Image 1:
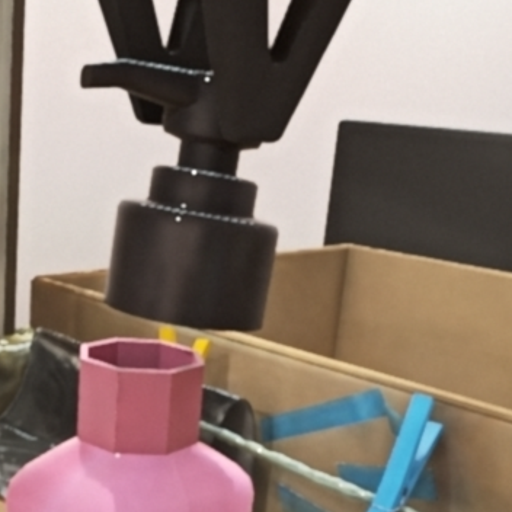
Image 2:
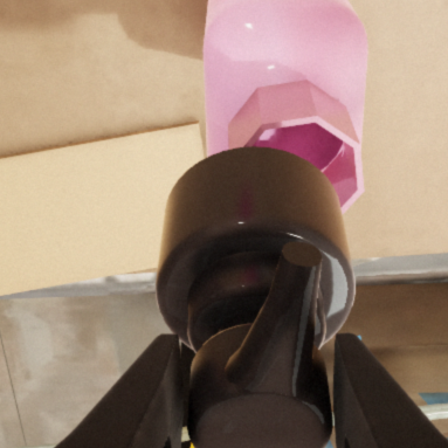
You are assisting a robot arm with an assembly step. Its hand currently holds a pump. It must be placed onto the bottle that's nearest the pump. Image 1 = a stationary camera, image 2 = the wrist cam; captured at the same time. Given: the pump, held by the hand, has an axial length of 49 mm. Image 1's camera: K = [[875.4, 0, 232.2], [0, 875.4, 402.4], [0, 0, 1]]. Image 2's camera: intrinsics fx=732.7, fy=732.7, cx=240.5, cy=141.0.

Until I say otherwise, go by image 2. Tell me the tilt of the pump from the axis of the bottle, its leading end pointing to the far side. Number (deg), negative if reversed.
-5
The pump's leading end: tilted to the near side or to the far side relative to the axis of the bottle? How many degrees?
near side, 5°
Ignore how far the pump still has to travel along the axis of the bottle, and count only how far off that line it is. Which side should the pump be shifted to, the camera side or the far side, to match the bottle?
The camera side, 1.6 mm.
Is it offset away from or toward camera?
Away
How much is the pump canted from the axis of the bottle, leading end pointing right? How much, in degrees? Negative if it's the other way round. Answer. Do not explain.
2
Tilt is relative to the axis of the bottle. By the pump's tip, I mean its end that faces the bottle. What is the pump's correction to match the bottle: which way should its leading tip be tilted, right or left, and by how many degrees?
Left, 2 degrees
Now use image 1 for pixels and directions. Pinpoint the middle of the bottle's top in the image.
(142, 354)
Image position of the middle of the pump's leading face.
(183, 312)
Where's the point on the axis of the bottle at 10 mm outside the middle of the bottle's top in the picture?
(144, 311)
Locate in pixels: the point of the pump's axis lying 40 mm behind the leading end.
(213, 125)
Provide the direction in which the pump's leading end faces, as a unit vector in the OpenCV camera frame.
[-0.17, 0.95, 0.25]
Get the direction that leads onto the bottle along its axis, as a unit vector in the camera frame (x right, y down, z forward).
[-0.09, 0.95, 0.31]
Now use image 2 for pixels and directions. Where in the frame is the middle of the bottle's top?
(297, 177)
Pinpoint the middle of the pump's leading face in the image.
(252, 220)
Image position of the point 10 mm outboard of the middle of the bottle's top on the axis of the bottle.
(302, 203)
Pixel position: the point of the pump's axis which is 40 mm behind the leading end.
(258, 384)
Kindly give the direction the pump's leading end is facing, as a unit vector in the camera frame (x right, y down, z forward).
[-0.01, -0.54, 0.84]
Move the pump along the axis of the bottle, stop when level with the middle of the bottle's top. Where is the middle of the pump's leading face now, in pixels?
(250, 190)
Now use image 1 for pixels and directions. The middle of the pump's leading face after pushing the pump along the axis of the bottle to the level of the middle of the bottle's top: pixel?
(179, 363)
